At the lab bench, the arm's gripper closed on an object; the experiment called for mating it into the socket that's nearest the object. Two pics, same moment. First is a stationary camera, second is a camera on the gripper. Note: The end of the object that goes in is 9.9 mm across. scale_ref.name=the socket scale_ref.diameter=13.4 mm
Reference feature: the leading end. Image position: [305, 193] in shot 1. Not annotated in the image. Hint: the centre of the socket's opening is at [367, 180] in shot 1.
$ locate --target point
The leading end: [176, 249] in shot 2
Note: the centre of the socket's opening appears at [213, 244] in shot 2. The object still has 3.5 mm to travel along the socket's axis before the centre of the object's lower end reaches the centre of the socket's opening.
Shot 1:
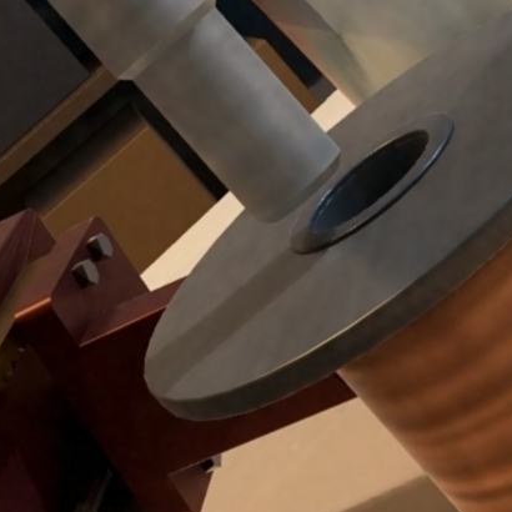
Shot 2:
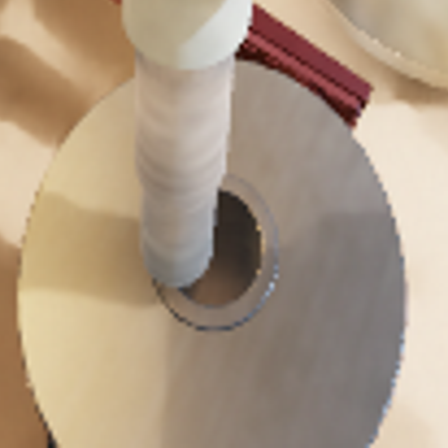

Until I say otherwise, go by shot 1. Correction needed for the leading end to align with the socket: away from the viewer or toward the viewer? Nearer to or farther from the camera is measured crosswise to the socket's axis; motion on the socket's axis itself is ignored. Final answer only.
away
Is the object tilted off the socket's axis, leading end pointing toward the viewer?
yes
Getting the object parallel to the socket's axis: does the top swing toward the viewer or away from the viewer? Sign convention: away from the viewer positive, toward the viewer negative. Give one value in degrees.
-7
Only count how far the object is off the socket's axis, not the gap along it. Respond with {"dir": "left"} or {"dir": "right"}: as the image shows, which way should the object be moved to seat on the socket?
{"dir": "right"}
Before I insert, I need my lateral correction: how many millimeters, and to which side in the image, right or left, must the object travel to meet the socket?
5.0 mm, right
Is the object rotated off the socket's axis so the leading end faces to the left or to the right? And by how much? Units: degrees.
0 degrees
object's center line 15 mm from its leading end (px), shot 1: [195, 68]
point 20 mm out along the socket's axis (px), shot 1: [226, 16]
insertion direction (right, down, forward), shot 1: [0.66, 0.74, 0.12]
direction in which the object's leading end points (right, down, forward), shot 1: [0.66, 0.75, -0.01]
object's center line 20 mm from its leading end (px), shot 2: [180, 152]
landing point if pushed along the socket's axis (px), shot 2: [176, 260]
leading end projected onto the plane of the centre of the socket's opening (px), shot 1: [330, 222]
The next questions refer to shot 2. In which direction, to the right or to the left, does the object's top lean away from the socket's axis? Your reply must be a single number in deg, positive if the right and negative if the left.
0
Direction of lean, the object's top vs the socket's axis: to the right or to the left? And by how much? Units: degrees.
0 degrees
